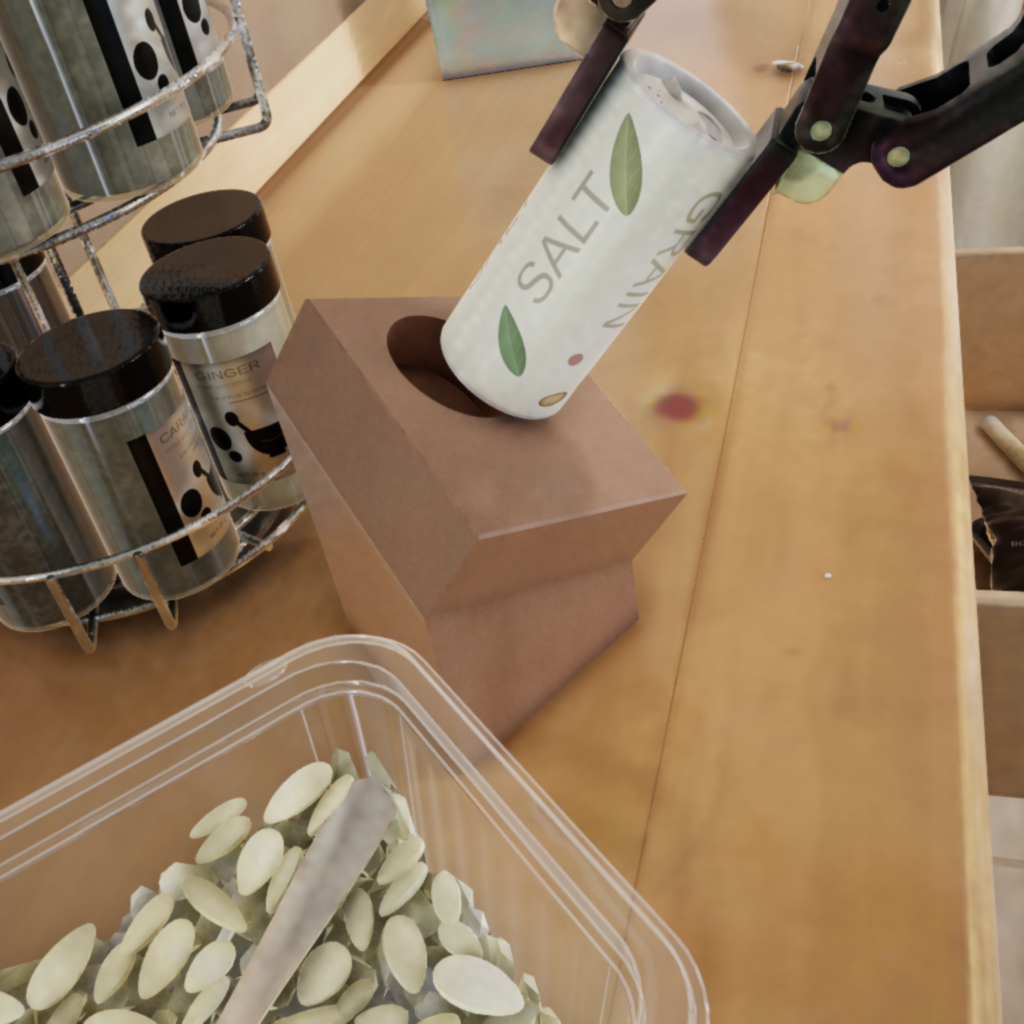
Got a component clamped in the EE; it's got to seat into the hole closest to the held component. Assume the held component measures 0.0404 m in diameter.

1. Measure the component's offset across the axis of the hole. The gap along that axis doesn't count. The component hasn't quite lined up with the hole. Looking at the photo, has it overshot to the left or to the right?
It has overshot to the right.
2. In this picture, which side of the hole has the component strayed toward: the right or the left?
It has strayed toward the right.
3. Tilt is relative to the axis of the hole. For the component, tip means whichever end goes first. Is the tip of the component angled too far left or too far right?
Too far left
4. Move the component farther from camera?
No
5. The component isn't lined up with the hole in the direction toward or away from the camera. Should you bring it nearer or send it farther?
Nearer
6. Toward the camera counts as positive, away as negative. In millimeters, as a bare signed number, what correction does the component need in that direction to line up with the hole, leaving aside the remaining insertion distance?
5.3
